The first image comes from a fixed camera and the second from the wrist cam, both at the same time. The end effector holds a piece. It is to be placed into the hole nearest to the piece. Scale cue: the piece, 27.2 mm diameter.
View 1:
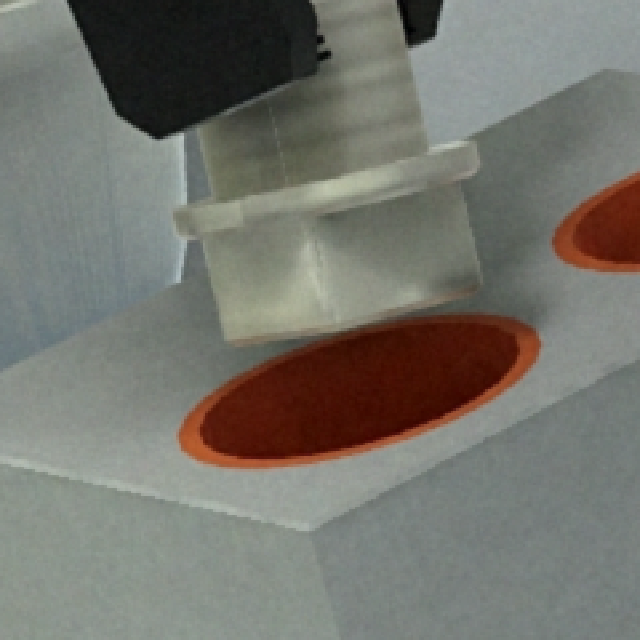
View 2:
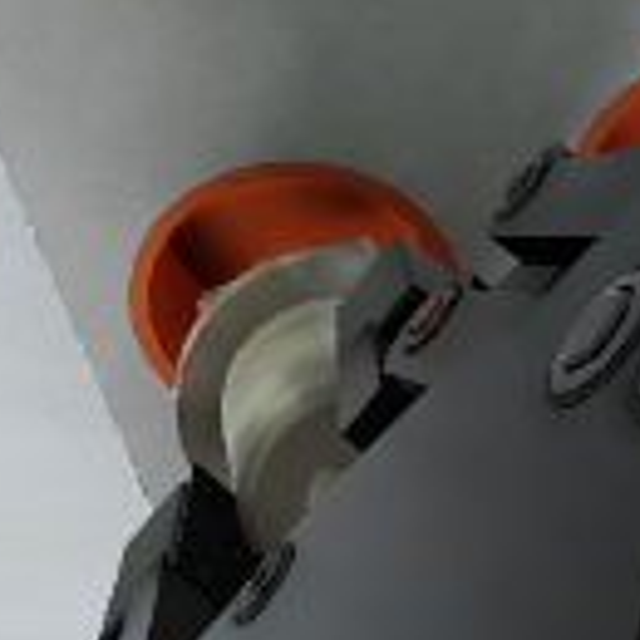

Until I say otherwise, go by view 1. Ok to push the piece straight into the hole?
No. Tilt the piece's tail end 3° to the left and 15° toward the viewer, pivoting on its leading end. Move the piece 1.4 mm to the left and 0.7 mm toward the viewer. Then guide it straight in.

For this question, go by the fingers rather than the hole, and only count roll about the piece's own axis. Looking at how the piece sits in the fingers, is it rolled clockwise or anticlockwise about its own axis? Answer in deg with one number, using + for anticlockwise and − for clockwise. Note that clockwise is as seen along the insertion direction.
-30

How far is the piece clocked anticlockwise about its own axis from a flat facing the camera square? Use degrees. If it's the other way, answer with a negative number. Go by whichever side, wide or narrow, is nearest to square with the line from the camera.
35

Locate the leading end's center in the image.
(355, 320)

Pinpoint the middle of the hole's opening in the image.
(359, 389)

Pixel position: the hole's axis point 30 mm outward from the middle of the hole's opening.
(267, 75)

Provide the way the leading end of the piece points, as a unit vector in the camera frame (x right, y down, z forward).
[0.23, 0.97, 0.03]

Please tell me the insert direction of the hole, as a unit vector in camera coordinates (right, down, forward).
[0.28, 0.92, 0.28]

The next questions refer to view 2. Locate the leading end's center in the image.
(311, 340)

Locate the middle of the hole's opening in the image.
(294, 304)

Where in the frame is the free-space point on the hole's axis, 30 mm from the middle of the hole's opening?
(299, 533)

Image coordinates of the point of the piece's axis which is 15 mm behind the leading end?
(337, 415)

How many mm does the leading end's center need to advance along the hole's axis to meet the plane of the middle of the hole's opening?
6.0 mm

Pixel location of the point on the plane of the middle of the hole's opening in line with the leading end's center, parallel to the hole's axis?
(310, 301)

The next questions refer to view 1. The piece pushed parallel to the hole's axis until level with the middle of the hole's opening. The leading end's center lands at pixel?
(373, 382)
